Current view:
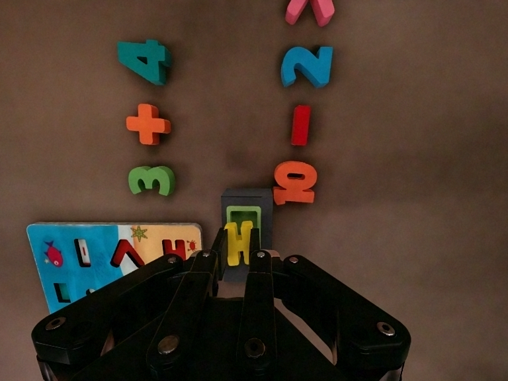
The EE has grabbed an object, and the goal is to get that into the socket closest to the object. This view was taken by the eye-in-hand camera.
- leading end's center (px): [241, 239]
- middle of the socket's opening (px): [243, 229]
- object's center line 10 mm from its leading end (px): [240, 244]
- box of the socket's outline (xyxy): [229, 210, 257, 246]
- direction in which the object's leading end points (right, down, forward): [0.02, -0.13, 0.99]
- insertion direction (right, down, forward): [0.02, -0.23, 0.97]
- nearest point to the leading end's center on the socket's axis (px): [243, 230]
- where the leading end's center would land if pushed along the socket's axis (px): [241, 237]

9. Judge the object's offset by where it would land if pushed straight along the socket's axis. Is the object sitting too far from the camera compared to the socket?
Yes

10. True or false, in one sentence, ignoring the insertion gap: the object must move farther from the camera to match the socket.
False, it must not move farther from the camera.

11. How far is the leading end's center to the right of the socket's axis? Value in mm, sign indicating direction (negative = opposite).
-1

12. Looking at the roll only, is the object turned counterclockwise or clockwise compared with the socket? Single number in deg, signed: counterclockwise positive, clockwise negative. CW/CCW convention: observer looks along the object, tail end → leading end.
6

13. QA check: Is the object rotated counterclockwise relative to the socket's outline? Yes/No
Yes

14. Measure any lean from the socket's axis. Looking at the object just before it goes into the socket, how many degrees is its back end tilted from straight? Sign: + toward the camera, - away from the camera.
+6°

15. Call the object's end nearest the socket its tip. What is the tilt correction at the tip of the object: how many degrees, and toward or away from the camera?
6° toward the camera
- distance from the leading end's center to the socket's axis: 9 mm
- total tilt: 6 deg
